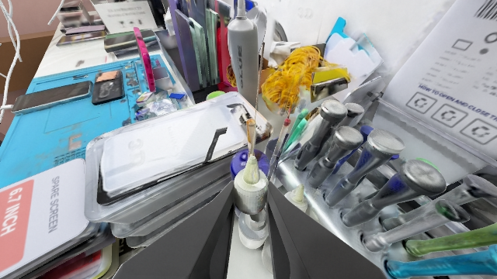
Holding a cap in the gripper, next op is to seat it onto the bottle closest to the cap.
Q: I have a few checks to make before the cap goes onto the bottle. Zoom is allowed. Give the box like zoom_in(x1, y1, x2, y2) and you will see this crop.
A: zoom_in(180, 110, 310, 240)
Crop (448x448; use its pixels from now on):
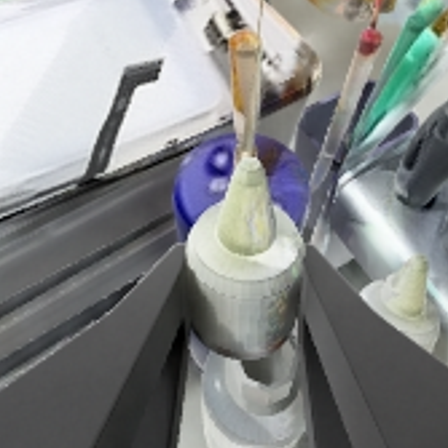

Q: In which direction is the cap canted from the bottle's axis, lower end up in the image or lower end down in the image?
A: Down

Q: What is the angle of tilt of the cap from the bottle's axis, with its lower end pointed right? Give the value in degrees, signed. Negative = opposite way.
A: -1

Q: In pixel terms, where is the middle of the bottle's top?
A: (265, 354)

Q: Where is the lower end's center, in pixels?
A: (241, 310)

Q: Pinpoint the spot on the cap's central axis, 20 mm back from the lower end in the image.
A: (243, 241)

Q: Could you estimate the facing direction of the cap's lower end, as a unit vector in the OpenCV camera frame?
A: [-0.01, 0.85, 0.53]

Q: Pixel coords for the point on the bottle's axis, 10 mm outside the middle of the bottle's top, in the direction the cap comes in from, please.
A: (267, 343)

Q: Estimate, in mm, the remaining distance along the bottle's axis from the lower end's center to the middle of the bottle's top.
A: Can't tell exactly when looking along the axis: roughly 31 to 48 mm. A look from the side would settle it.

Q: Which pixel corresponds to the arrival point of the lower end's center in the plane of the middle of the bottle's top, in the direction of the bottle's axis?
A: (240, 360)

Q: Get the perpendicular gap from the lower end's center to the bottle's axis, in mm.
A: 7
